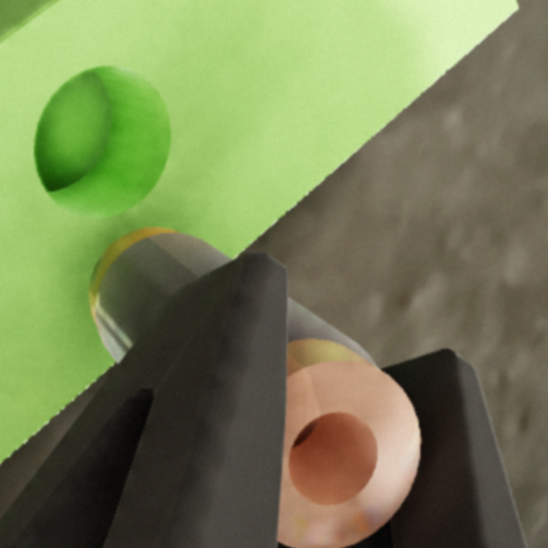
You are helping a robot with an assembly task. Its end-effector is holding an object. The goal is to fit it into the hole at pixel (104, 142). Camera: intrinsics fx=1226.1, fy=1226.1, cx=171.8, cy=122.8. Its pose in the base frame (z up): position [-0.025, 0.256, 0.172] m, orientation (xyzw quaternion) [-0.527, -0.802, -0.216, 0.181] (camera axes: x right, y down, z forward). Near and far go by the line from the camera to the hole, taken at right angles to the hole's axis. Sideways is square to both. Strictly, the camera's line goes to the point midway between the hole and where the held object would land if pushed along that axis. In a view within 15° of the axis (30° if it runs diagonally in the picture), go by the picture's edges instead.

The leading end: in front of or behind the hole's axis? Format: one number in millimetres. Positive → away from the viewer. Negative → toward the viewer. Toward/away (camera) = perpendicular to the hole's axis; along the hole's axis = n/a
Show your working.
Leading end at (150, 289), hole at (104, 142)
Gap along the axis ≈ 6.0 mm
Pushed straight in, it lands at (127, 277)
Its miss has a component of 76.4 px away from the viewer
Scale that way ≈ 6.57 px/mm
Offset = 76.4 / 6.57 = 11.6 mm
Final answer: 11.6
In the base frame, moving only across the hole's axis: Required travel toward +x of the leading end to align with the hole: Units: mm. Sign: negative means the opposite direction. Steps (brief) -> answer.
Move toward the bottom of the picture ≈ -14.6 mm, along [1.00, -0.04, 0.00]
Move away from the viewer ≈ -11.6 mm, along [0.04, 1.00, 0.00]
x: -14.6 × 1.0 + -11.6 × 0.04 = -15.1 mm
Final answer: -15.1
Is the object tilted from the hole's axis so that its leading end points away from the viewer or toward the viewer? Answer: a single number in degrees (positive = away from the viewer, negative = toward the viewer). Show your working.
Leading end at (150, 289)
50 mm back along its center line: (298, 426)
If it were straight, that would be at (421, 434)
The difference has a component of 100.9 px toward the viewer
At about 7.87 px/mm, that's 100.9 / 7.87 = 12.8 mm
Its tail end leans asin(12.8 / 50) = 15° that way, so its leading end points away from the viewer
Final answer: 15
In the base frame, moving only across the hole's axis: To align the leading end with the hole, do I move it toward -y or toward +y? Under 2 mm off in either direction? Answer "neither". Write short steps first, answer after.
Move toward the bottom of the picture ≈ -14.6 mm, along [1.00, -0.04, 0.00]
Move away from the viewer ≈ -11.6 mm, along [0.04, 1.00, 0.00]
y: -14.6 × -0.04 + -11.6 × 1.0 = -11.0 mm
Final answer: -y
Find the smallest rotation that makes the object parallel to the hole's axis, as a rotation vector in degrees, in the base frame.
[-15, -3, 0]
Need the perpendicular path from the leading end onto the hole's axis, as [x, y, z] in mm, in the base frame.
[-15.1, -11.0, 0.0]
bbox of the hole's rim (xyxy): [34, 65, 170, 218]
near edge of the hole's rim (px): (42, 112)
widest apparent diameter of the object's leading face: 130 px
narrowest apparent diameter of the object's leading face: 120 px
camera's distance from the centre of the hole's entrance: 15.7 cm
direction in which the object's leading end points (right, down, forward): [-0.28, -0.11, 0.95]
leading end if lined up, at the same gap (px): (127, 150)
